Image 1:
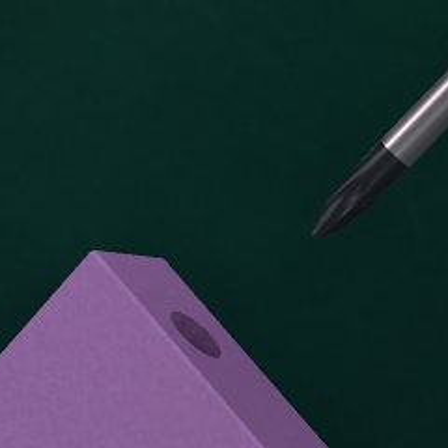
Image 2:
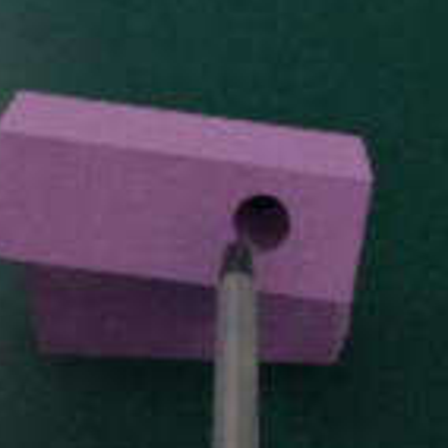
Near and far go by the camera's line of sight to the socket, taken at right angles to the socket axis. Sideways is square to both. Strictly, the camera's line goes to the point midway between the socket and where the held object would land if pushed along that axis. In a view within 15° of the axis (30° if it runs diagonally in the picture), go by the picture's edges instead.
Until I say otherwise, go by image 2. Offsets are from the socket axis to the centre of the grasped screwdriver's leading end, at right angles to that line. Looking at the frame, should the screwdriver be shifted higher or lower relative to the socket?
Lower

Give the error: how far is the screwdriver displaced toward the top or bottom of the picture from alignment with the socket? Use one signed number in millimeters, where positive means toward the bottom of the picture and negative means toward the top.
-2.7 mm

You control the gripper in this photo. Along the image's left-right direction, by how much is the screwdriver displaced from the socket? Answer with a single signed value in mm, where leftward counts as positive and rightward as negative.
+3.5 mm

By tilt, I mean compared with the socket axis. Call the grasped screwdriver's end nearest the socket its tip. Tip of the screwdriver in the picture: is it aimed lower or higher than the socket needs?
higher

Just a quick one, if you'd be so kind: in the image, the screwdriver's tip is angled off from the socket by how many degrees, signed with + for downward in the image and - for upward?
-7°
